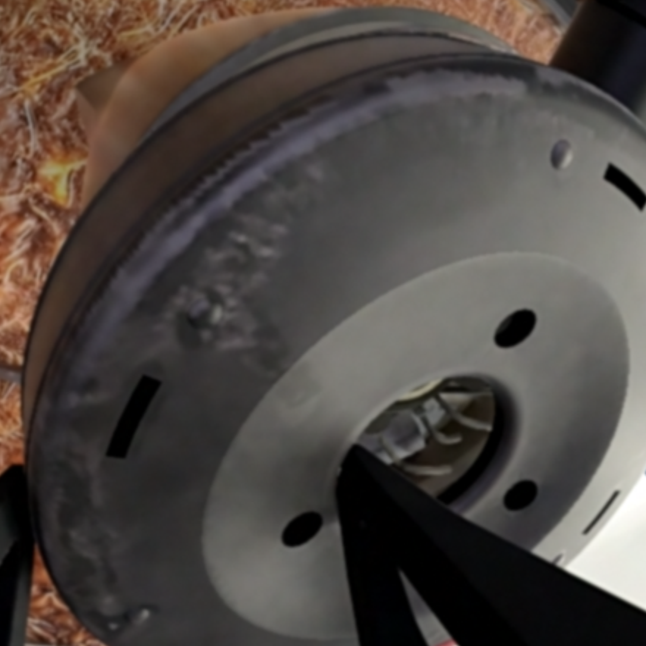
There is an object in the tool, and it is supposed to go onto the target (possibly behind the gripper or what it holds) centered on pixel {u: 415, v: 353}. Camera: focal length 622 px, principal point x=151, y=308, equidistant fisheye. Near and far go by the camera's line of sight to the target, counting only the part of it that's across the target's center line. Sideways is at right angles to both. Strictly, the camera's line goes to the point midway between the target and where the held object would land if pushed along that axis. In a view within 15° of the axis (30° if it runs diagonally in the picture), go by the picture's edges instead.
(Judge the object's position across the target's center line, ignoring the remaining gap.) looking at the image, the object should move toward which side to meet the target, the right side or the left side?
the right side

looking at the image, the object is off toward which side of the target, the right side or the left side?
the left side
